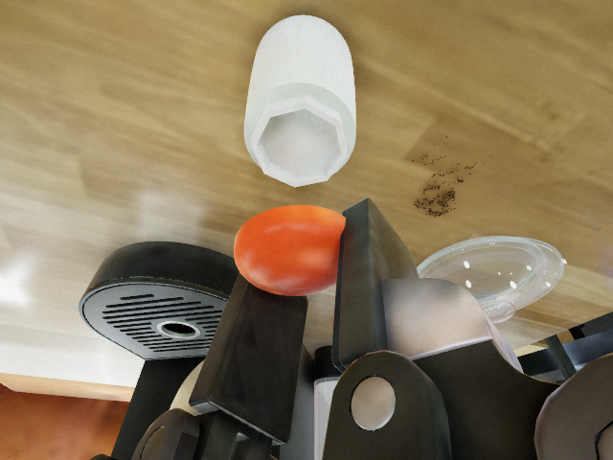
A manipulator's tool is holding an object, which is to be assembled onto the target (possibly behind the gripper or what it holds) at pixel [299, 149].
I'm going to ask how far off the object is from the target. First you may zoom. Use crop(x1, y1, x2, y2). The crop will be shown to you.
crop(160, 50, 470, 360)
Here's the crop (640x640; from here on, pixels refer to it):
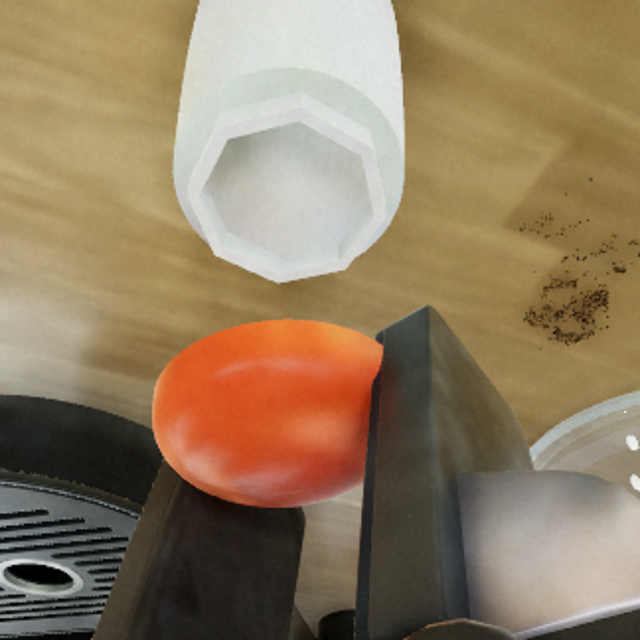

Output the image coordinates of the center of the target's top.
(287, 205)

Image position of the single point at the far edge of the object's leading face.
(278, 463)

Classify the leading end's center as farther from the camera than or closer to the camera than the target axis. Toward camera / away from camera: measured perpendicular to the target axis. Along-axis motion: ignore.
Farther

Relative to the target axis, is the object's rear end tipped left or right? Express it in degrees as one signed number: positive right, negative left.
5

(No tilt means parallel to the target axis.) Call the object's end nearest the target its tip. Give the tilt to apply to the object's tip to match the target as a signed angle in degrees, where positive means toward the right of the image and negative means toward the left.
+5°

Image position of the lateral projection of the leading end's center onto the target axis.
(282, 309)

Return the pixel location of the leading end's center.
(282, 402)

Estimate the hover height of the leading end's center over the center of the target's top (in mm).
18

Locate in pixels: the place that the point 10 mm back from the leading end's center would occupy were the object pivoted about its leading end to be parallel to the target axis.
(278, 475)

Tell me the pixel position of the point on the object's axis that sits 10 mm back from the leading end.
(286, 478)

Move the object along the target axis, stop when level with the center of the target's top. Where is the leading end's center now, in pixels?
(286, 298)

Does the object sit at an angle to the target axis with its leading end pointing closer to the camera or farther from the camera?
Closer

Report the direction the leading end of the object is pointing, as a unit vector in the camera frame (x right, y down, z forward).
[-0.07, -0.79, 0.61]
